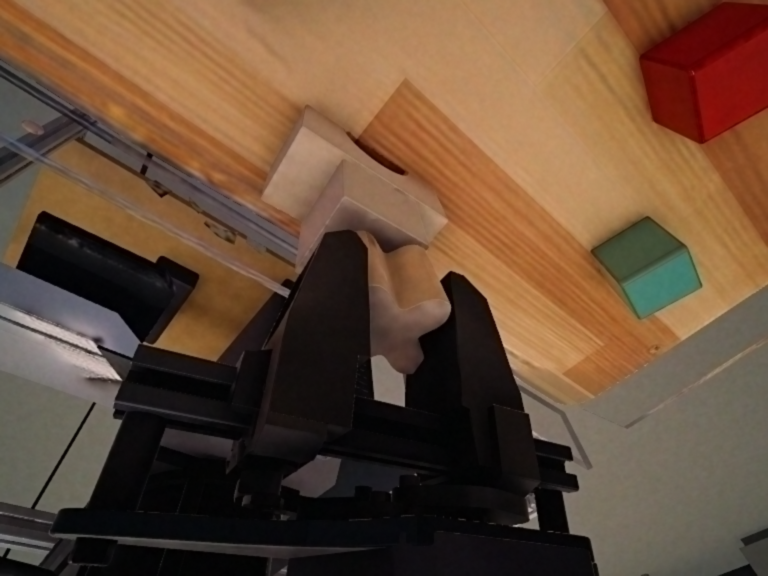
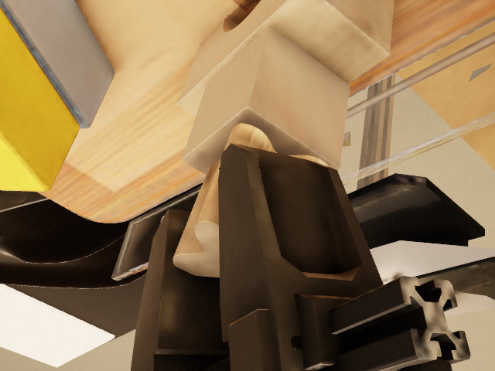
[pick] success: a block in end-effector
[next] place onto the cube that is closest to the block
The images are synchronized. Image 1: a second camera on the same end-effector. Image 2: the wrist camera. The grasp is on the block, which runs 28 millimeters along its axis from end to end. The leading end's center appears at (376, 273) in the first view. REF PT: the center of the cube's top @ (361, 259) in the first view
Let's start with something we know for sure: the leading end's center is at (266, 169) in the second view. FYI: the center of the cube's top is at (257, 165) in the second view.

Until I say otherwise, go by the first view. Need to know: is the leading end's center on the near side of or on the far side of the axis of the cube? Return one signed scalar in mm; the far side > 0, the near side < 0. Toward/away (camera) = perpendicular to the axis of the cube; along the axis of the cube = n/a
3.0

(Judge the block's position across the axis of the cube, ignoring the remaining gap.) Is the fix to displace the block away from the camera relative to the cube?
No

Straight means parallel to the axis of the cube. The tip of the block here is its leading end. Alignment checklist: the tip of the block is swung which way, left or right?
left

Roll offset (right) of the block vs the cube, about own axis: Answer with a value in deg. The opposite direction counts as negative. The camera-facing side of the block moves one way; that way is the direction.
-14

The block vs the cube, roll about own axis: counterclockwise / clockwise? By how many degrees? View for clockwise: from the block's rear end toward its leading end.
14° counterclockwise

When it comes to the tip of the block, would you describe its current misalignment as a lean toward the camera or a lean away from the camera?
Away

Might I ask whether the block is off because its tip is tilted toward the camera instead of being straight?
No

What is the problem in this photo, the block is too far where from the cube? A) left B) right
B

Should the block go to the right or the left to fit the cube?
It should go to the left.

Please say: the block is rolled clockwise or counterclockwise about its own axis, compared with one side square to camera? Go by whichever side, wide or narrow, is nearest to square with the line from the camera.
Clockwise

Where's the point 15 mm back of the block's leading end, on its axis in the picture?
(383, 302)

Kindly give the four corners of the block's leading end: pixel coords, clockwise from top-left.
(350, 226), (429, 248), (399, 313), (326, 297)

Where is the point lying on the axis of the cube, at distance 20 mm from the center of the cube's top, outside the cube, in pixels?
(365, 301)

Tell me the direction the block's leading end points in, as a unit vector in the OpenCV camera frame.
[-0.14, -0.55, 0.82]

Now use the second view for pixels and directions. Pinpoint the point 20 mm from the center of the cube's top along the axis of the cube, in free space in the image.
(241, 232)

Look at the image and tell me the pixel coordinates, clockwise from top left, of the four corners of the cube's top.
(178, 161), (246, 106), (342, 170), (266, 212)

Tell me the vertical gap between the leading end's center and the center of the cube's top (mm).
3.8

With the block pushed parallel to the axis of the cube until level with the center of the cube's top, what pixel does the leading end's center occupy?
(269, 157)

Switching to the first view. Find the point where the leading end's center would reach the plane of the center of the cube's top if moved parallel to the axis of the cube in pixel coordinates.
(375, 266)

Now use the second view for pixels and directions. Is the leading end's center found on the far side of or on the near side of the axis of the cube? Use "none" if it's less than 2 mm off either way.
Near side

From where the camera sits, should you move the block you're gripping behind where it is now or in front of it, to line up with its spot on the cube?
Behind
